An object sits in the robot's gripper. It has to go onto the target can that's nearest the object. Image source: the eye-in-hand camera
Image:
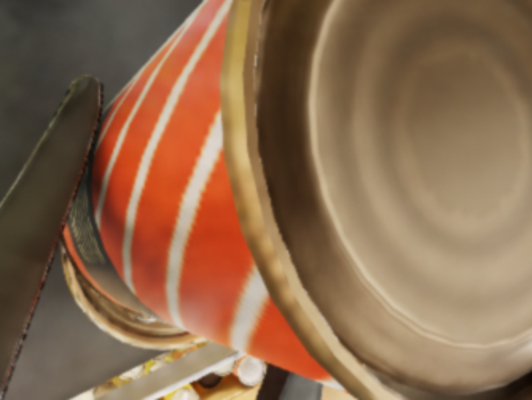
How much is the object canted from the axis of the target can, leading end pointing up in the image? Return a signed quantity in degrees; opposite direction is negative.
-3

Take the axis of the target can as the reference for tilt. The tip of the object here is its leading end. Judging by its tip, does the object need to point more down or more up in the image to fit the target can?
up

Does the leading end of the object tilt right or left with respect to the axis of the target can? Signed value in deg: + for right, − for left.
-10

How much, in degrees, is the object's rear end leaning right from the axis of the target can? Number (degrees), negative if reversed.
10

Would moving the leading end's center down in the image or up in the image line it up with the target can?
Down

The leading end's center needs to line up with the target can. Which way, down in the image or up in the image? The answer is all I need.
Down
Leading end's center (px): (167, 205)
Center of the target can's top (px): (170, 244)
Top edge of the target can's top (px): (170, 138)
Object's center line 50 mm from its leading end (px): (278, 180)
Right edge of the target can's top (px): (269, 243)
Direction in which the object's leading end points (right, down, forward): [-0.40, 0.06, 0.91]
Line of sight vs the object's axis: 20°

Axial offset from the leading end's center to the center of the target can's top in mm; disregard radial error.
Can't tell exactly from nearly end-on: roughly 0 to 13 mm. A side view would settle it.
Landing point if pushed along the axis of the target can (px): (162, 206)
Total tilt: 10°
